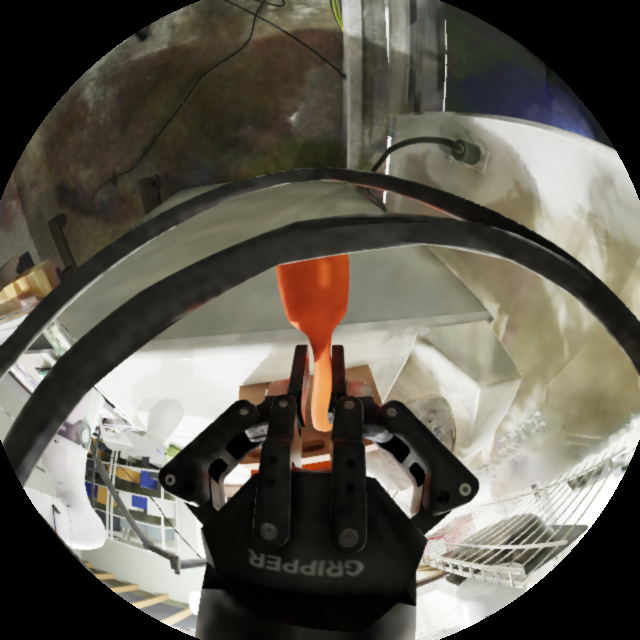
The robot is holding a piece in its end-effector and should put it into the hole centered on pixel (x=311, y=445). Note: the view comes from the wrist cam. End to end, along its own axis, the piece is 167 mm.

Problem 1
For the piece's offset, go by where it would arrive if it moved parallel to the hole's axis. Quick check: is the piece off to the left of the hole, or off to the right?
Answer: It's off to the right.
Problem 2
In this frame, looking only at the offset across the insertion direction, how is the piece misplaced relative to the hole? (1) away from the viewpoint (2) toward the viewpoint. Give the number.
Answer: 1
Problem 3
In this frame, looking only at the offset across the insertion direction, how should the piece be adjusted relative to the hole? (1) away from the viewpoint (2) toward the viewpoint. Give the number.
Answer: 2
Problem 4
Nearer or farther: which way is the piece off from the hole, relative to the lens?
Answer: Farther
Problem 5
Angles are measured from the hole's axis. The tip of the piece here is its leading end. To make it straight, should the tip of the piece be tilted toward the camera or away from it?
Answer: The tip should be tilted 10° away from the camera.
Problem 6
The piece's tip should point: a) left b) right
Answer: b
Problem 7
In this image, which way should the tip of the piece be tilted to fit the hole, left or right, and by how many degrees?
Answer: Right, 3 degrees
